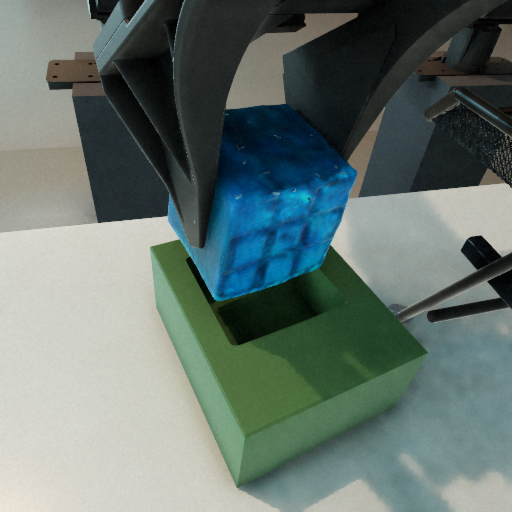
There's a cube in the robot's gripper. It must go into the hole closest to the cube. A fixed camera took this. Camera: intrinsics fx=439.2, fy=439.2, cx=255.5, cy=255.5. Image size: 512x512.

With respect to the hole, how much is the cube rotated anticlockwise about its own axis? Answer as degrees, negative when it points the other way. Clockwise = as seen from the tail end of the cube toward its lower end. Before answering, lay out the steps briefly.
Across its lower end, its midline runs from (189, 259) to (292, 229)
Matched to the hole, that would run from (188, 257) to (294, 232)
So it's rolled about 3° anticlockwise
So: 3
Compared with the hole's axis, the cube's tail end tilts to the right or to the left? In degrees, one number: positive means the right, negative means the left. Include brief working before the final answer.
Lower end at (244, 243)
50 mm back along its center line: (263, 164)
If it were straight, that would be at (252, 157)
The difference has a component of 12.0 px to the right
At about 2.33 px/mm, that's 12.0 / 2.33 = 5.2 mm
Its tail end leans asin(5.2 / 50) = 6° that way, so its lower end points to the left
So: 6
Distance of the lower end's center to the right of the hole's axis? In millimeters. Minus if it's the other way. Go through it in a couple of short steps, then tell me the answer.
Lower end at (244, 243), hole at (264, 280)
Gap along the axis ≈ 20.4 mm
Pushed straight in, it lands at (241, 272)
Its miss has a component of 23.2 px to the left
Scale that way ≈ 1.86 px/mm
Offset = 23.2 / 1.86 = 12.5 mm
So: -12.5
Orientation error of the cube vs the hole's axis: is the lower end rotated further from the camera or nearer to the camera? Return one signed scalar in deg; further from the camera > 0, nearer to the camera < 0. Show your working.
If it were straight, the cube would be seen about 48° from end-on
It's seen about 44° from end-on
Its tail end leans 48 - 44 = 4° nearer to the camera, so its lower end points further from the camera
So: 4
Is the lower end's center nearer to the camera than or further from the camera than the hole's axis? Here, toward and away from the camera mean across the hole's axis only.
further
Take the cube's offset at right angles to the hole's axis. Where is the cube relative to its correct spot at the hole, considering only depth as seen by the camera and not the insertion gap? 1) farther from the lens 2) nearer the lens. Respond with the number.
1
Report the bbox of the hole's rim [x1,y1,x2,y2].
[183, 229, 349, 347]
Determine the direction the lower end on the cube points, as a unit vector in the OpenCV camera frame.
[-0.18, 0.66, 0.73]
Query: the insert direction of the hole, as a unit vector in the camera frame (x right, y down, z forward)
[-0.09, 0.73, 0.68]
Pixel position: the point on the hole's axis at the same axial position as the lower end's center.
(268, 252)
